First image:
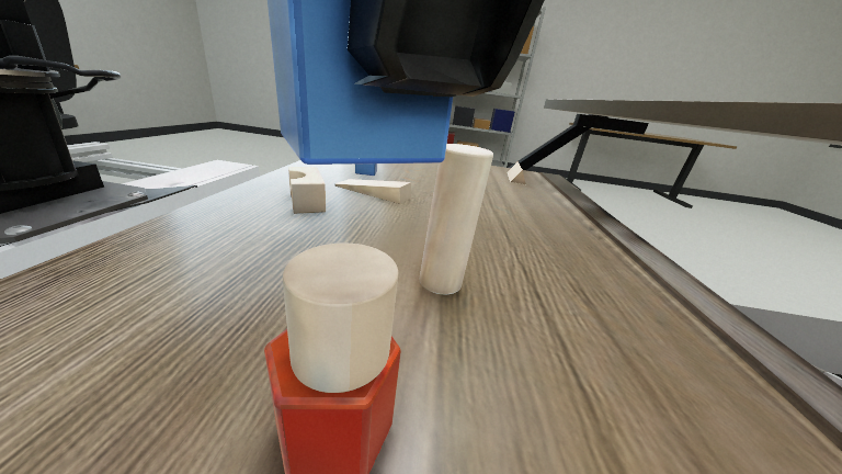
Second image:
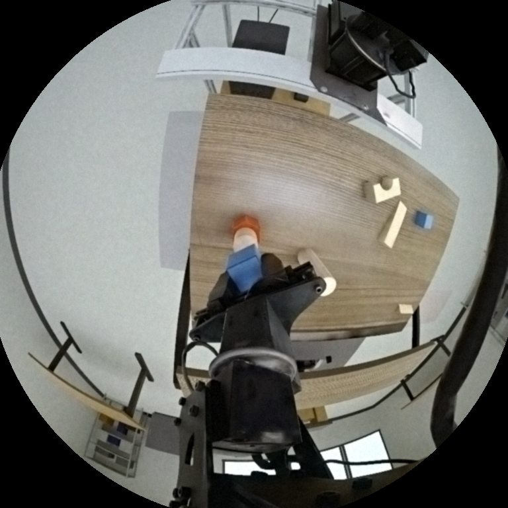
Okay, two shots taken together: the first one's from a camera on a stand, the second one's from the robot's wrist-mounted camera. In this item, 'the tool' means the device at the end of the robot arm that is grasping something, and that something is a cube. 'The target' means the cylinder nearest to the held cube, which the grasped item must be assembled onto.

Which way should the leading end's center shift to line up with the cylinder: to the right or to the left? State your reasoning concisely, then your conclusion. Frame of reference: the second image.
Leading end at [247, 260], cylinder at [245, 247]
Gap along the axis ≈ 30.3 mm
Pushed straight on, it lands at [247, 249]
Its miss has a component of 1.4 px to the right
Scale that way ≈ 0.87 px/mm
Offset = 1.4 / 0.87 = 1.6 mm
Final answer: Left
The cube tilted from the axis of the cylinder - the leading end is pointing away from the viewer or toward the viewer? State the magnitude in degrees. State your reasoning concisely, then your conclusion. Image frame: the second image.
Leading end at [247, 260]
20 mm back along its center line: [247, 270]
If it were straight, that would be at [247, 270]
The difference has a component of 0.3 px toward the viewer
At about 0.96 px/mm, that's 0.3 / 0.96 = 0.3 mm
Its tail end leans asin(0.3 / 20) = 1° that way, so its leading end points away from the viewer
Final answer: 1 deg away
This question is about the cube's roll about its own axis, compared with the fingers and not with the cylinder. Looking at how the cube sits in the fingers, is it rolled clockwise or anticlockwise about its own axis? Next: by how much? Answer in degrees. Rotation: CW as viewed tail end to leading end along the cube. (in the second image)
1 deg clockwise
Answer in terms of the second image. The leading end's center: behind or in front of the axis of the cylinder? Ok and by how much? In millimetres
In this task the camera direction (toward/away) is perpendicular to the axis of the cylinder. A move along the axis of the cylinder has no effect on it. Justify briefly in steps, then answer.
The second image: leading end at [247, 260], cylinder at [245, 247]
The first image: leading end at [357, 148], cylinder at [343, 267]
Let g be the gap along the axis, d the offset away from the second image's camera, and s the offset to the right in the second image
s ≈ 1.6 mm
In the second image it looks 13.9 mm out along the axis: 0.38 g + 0.93 d - 0.01 s = 13.9
In the first image it looks 26.1 mm out along the axis: 0.84 g - 0.09 d + 0.53 s = 26.1
Solving: g = 30.3 mm, d = 2.6 mm
Final answer: 2.6 mm behind
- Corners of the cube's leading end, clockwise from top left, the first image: [280, 135], [388, 138], [446, 164], [301, 166]
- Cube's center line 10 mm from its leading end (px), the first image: [357, 99]
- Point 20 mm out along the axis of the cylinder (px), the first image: [343, 194]
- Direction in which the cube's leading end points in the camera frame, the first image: [-0.10, 0.89, 0.44]
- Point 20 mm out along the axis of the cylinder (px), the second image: [245, 254]
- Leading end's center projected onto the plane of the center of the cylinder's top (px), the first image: [354, 265]
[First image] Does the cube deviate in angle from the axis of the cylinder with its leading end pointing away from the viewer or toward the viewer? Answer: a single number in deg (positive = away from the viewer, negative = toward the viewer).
0
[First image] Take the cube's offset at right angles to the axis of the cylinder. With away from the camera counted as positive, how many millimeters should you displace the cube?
-1.2 mm
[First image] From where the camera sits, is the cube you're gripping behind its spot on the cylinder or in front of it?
Behind
